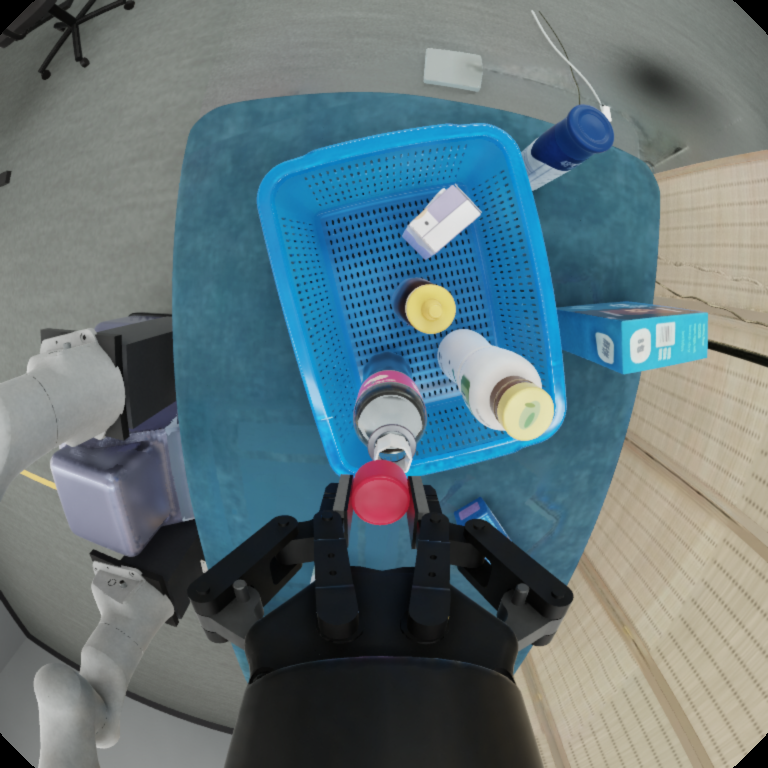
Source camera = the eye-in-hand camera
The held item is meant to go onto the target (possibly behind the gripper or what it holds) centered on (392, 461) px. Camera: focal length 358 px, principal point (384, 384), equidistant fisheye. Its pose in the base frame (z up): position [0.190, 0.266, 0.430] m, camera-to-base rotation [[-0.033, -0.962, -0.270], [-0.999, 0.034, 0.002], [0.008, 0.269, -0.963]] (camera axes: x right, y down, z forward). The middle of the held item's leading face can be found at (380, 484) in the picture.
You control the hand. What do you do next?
Tilt the held item's rear end 4 degrees away from the camera, pivoting on its leading end. Move the held item 8 mm right and 3 mm away from the camera. Then push it straight on.

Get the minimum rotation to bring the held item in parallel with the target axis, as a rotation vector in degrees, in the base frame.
[0, -4, 0]

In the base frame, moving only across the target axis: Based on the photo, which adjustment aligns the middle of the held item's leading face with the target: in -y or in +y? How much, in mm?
8 mm -y

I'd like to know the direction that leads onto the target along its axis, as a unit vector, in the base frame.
[0.00, 0.00, -1.00]

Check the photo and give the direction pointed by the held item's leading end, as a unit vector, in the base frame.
[-0.07, 0.00, -1.00]
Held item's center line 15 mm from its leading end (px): (380, 497)
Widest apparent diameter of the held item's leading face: 54 px
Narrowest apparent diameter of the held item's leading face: 47 px
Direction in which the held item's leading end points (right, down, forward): [-0.01, -0.20, 0.98]
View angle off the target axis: 28 degrees
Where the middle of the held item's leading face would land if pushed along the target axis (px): (380, 457)
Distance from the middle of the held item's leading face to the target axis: 8 mm
